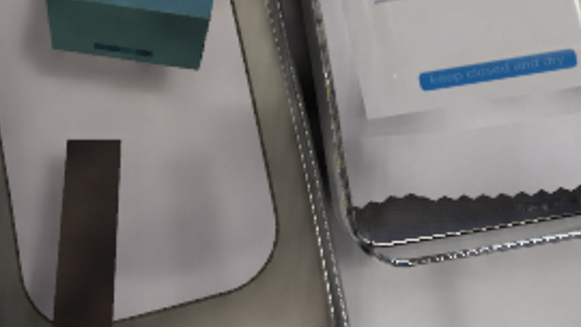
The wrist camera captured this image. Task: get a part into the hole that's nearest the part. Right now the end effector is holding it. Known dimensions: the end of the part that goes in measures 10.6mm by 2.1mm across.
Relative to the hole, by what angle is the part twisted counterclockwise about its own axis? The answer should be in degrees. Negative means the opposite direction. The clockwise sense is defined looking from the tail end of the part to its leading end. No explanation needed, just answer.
-3
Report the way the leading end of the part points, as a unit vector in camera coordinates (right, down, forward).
[0.03, -0.91, 0.40]
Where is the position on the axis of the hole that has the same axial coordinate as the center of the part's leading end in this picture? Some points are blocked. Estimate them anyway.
x=109, y=133
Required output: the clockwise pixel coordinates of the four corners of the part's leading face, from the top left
x=67, y=136, x=121, y=139, x=120, y=142, x=67, y=139
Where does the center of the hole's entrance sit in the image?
x=123, y=50
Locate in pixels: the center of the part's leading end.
x=94, y=139
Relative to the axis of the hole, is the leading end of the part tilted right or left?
Left
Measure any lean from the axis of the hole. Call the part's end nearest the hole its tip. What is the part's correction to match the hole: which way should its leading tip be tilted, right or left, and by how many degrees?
Right, 6 degrees
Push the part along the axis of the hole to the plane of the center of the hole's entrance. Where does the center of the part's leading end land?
x=108, y=58
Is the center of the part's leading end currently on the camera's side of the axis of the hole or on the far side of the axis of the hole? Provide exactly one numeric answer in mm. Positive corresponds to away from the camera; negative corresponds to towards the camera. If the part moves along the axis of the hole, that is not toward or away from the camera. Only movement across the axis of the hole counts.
5.9
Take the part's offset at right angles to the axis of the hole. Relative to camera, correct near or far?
Near
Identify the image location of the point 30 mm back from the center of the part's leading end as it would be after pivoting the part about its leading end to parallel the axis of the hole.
x=67, y=297
